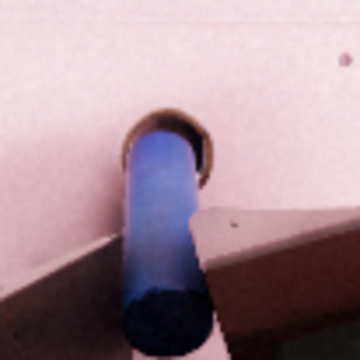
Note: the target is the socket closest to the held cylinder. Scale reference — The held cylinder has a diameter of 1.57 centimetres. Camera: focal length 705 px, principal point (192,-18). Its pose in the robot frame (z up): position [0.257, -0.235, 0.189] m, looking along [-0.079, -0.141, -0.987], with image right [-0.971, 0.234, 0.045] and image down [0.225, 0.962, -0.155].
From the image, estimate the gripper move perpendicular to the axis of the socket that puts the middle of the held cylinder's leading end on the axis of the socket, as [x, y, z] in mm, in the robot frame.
[-1.8, 0.0, 0.0]
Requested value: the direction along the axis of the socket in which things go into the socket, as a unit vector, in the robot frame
[0.00, 0.00, -1.00]
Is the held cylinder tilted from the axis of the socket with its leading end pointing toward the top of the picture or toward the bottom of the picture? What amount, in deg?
Up, 28°
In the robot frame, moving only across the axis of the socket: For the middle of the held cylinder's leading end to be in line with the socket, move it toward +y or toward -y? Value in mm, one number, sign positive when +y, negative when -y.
0.0
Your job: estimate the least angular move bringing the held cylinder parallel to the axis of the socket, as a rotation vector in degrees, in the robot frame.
[28, -5, 0]
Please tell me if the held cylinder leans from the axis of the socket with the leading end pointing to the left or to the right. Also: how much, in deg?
Left, 2°
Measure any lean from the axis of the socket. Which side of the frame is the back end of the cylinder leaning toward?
Right
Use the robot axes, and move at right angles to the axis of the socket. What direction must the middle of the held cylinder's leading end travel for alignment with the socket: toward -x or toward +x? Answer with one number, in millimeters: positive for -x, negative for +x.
1.8
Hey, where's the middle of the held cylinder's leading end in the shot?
(160,159)
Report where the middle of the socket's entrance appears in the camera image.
(167,155)
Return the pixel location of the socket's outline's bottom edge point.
(167,195)
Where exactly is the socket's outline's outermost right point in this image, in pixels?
(206,155)
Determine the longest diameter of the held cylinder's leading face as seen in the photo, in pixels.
67 px
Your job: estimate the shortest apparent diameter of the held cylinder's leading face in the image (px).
58 px
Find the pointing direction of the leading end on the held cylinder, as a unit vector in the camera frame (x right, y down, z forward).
[-0.07, -0.32, 0.94]
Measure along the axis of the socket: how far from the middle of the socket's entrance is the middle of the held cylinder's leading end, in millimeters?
Unclear when looking along the axis: probably 2 to 20 mm. A look from the side would settle it.
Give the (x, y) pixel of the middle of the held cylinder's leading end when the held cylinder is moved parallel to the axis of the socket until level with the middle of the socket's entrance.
(160,157)
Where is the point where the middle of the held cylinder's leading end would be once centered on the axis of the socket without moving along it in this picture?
(167,157)
